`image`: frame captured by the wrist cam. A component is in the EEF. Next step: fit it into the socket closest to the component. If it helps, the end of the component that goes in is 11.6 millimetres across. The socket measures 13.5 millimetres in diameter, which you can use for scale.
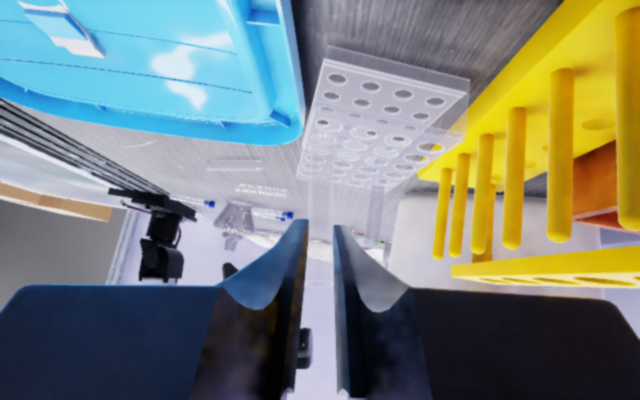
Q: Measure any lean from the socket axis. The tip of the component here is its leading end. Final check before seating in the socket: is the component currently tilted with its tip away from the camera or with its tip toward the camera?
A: It is tilted with its tip 16° away from the camera.

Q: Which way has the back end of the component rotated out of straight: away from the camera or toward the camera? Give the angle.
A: Toward the camera, 16°

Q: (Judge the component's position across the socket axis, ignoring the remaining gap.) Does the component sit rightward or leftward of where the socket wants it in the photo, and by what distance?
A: Leftward, 2.7 mm

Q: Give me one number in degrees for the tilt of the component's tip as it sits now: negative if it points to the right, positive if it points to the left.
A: +7°

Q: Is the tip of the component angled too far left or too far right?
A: Too far left
